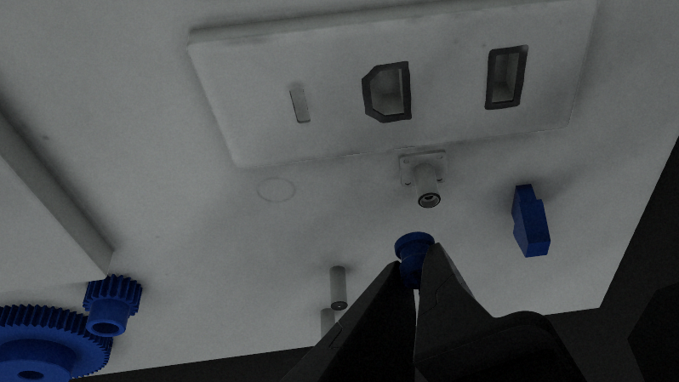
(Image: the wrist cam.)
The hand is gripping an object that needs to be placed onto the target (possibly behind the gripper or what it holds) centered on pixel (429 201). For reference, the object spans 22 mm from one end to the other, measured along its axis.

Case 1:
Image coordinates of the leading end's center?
(414, 243)
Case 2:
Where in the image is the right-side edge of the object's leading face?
(434, 239)
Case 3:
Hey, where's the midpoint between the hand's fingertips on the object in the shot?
(422, 258)
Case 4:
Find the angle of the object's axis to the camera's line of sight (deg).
56
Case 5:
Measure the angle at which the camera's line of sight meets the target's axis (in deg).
52
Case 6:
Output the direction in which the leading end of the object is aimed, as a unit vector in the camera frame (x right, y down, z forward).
[-0.14, -0.76, 0.64]
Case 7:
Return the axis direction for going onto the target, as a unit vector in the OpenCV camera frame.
[-0.11, -0.75, 0.65]
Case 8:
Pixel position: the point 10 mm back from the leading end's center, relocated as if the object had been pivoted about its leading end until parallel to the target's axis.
(418, 266)
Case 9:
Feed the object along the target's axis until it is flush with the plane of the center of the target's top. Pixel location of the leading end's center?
(408, 211)
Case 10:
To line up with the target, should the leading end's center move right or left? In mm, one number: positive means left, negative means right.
-8.1
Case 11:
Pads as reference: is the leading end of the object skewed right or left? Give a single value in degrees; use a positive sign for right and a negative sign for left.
0
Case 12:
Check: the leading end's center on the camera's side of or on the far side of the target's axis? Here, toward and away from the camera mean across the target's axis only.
far side
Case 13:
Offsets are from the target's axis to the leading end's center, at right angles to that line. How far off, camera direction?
3.5 mm too far from the camera.
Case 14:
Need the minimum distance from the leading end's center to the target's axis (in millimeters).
8.9
